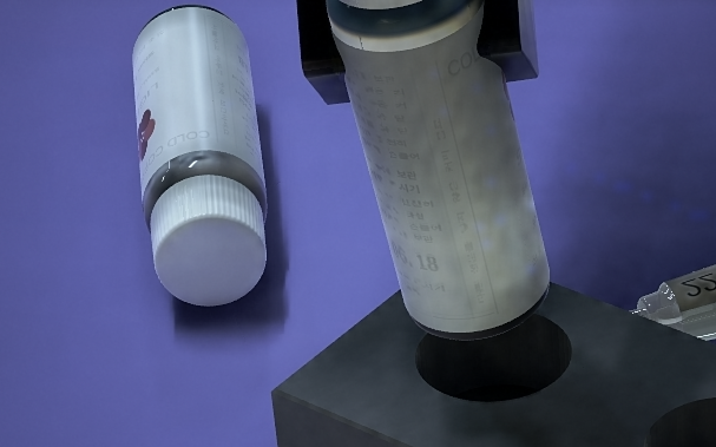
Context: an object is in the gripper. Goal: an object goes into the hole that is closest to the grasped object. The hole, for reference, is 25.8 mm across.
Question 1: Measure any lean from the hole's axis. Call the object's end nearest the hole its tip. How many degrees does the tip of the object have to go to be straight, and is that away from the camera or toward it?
3°, toward the camera
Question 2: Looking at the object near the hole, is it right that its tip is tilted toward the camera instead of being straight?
No
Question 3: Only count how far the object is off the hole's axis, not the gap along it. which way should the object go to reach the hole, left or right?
right
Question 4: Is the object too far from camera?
No
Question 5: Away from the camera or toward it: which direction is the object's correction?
Away from the camera.
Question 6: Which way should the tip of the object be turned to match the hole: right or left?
Left
